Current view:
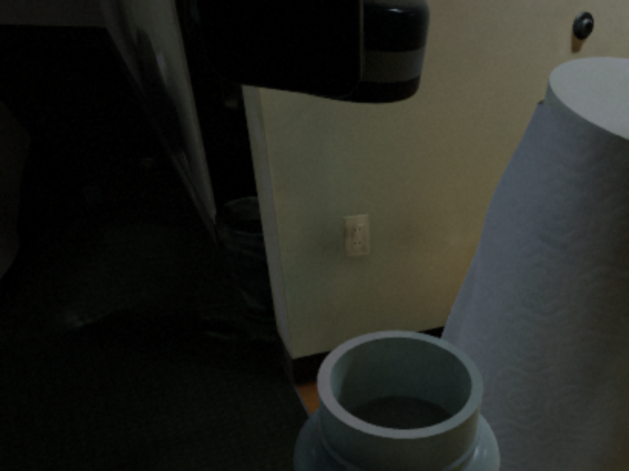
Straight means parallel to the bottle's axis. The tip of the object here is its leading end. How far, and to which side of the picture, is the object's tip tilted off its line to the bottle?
8° to the left

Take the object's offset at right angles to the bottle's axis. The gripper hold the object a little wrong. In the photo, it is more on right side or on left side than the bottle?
Left side

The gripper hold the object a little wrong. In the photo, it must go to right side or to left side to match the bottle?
Right side

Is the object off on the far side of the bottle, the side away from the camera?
Yes

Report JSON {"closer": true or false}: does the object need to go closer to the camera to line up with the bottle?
{"closer": true}
